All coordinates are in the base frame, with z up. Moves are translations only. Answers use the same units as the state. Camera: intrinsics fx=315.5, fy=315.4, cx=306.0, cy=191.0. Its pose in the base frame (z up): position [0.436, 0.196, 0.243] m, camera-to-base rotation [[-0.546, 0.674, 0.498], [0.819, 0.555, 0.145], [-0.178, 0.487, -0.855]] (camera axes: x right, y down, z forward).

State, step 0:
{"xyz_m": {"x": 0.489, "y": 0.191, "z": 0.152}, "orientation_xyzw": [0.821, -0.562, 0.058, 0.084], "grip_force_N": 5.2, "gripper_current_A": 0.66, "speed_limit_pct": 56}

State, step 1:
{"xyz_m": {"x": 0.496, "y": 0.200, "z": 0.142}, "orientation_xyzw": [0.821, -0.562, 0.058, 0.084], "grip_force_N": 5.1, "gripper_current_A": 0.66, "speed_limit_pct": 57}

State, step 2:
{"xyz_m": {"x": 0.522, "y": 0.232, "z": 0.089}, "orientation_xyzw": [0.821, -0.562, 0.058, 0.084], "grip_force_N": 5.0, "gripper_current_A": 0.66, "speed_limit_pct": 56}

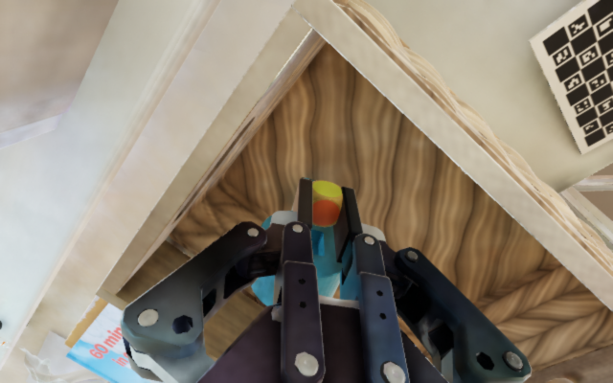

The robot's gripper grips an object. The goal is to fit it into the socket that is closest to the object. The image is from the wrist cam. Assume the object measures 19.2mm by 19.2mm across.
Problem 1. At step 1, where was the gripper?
{"x": 0.496, "y": 0.200, "z": 0.142}
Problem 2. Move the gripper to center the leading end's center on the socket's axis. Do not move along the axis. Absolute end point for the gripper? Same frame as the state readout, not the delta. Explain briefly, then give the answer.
Now at {"x": 0.522, "y": 0.232, "z": 0.089}
Move by {"x": 0.001, "y": -0.002, "z": 0.000}
x: 0.522 + 0.001 = 0.523
y: 0.232 - 0.002 = 0.230
z: 0.089 + 0.000 = 0.089
Final answer: {"x": 0.523, "y": 0.230, "z": 0.089}
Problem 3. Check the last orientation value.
[0.821, -0.562, 0.058, 0.084]
